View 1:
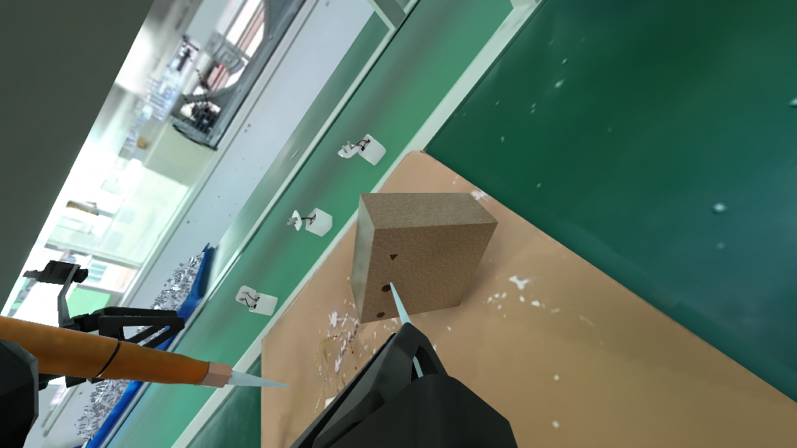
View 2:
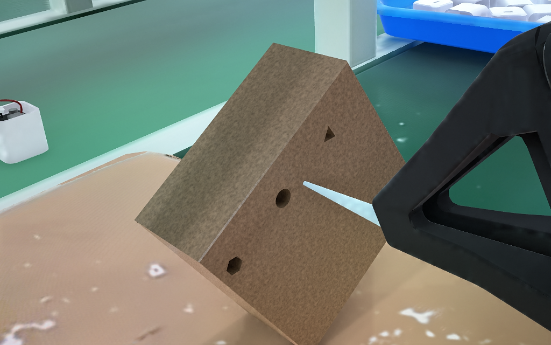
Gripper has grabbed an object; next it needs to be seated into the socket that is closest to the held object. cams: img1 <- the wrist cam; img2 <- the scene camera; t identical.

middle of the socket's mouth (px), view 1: [386, 288]
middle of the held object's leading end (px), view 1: [390, 283]
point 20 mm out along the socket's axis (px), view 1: [396, 315]
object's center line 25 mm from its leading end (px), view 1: [404, 318]
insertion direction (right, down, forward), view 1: [-0.31, -0.58, 0.75]
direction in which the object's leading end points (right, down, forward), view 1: [-0.31, -0.58, 0.75]
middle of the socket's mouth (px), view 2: [283, 198]
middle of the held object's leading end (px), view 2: [304, 183]
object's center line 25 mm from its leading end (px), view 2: [362, 208]
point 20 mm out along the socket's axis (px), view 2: [327, 219]
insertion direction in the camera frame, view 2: [-0.67, -0.30, 0.68]
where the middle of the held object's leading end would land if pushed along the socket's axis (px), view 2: [298, 180]
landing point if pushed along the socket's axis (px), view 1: [389, 279]
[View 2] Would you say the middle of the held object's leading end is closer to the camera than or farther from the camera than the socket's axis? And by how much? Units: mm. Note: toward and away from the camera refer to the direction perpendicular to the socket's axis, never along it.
farther, 3.1 mm
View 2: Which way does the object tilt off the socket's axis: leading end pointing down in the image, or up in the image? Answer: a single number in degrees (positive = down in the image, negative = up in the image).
0
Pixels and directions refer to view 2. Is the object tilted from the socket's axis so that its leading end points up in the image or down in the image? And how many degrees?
0°
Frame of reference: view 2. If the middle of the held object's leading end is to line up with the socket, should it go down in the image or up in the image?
down
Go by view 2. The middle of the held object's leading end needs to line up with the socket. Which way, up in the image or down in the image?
down
